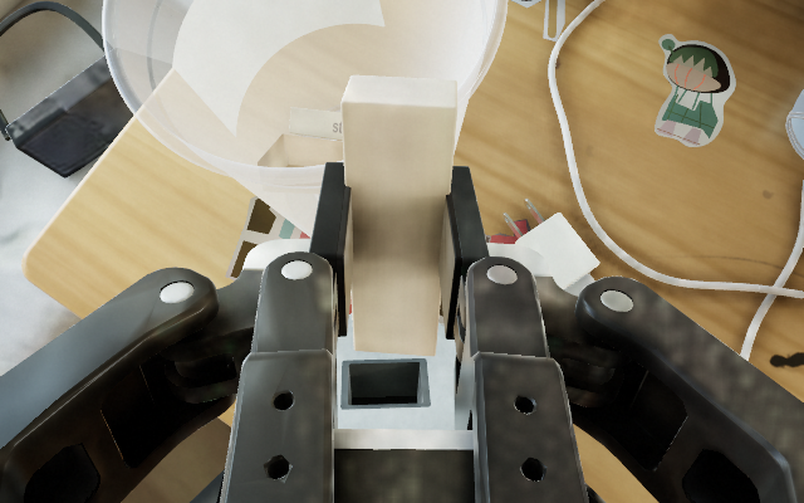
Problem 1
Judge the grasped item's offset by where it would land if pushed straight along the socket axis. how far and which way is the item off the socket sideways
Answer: 3 mm right

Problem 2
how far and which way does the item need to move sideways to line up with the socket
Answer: 3 mm left

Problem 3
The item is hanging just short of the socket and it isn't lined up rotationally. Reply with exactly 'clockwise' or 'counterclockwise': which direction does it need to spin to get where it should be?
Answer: counterclockwise

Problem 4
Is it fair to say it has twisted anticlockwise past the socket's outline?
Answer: No

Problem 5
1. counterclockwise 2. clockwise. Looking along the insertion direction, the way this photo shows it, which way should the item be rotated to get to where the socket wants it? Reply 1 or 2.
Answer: 1

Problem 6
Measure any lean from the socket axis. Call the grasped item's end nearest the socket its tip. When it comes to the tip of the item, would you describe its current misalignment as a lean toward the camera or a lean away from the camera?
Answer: Toward

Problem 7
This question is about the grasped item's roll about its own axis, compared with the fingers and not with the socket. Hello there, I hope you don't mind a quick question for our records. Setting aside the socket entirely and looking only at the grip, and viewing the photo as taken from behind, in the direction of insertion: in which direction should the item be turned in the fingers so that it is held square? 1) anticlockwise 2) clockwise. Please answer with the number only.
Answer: 1
